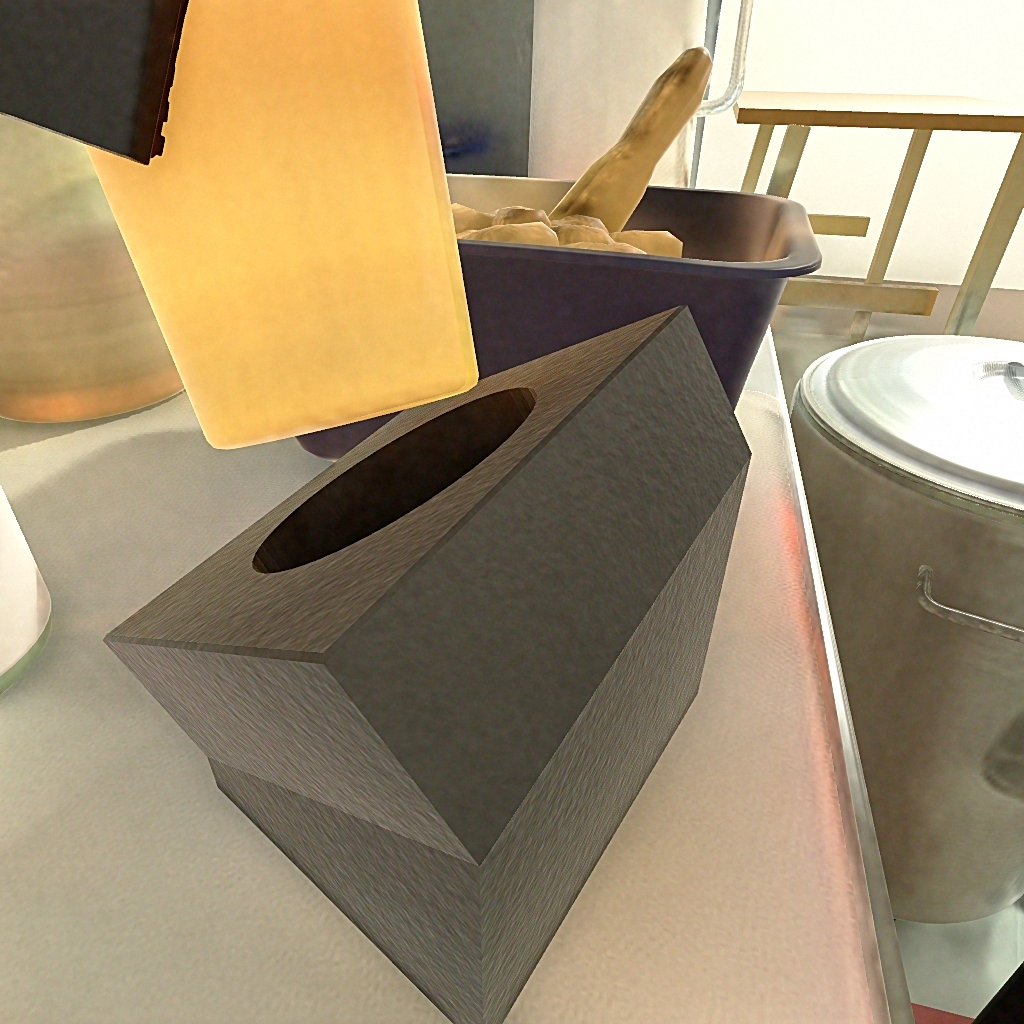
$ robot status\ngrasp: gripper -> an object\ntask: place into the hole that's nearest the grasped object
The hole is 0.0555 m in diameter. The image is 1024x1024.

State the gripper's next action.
Swing the object's tail end 17.5 degrees left and 8.6 degrees to the near side, pivoting on its leading end. Move the object 3.3 mm to the near side. Then slide it straight in.
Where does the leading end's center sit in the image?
(351, 419)
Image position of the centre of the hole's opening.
(394, 471)
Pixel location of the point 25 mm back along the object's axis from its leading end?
(309, 271)
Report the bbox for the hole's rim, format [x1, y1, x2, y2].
[252, 387, 537, 572]
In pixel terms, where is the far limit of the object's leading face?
(349, 423)
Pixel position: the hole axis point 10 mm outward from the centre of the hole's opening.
(362, 422)
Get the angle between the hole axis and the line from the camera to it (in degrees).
78.3
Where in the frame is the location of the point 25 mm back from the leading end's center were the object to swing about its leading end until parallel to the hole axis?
(263, 284)
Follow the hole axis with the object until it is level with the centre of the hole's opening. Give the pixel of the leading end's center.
(385, 472)
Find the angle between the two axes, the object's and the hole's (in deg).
19.4
